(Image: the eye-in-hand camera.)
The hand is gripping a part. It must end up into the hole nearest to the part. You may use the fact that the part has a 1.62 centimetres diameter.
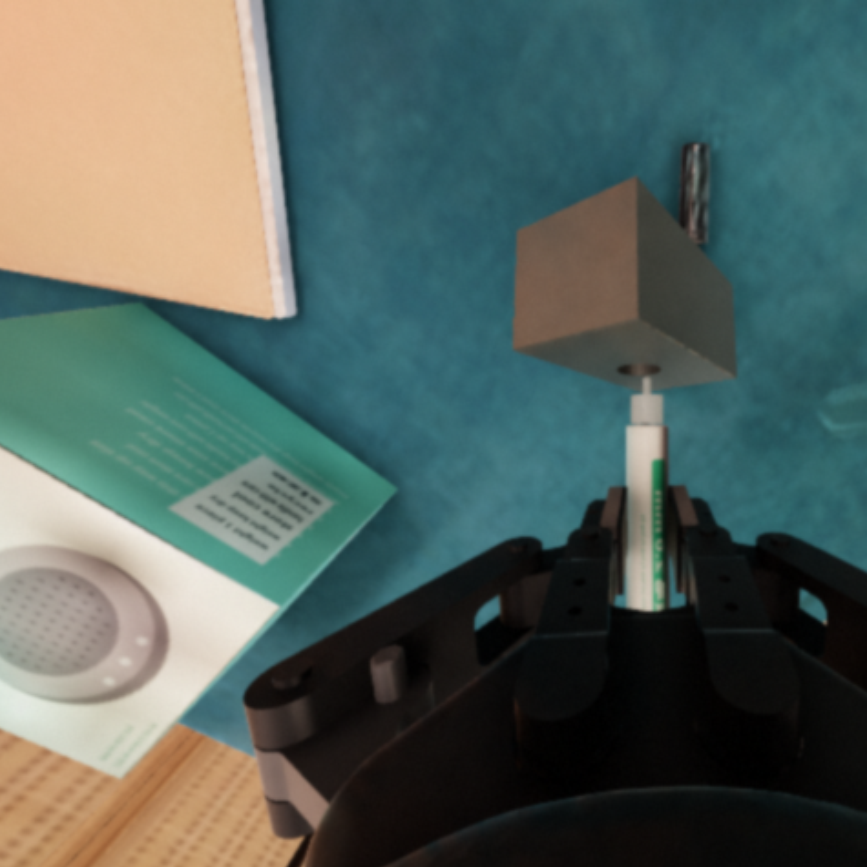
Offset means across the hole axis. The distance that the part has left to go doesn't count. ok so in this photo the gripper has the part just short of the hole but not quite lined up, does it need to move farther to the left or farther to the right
farther to the left
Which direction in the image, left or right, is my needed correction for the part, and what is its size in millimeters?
Left, 2.9 mm
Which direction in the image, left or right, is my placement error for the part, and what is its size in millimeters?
Right, 2.9 mm
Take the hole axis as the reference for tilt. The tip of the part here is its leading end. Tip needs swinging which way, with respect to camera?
Away from the camera.
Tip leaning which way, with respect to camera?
Toward the camera.
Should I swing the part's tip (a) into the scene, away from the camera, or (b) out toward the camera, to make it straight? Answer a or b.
a
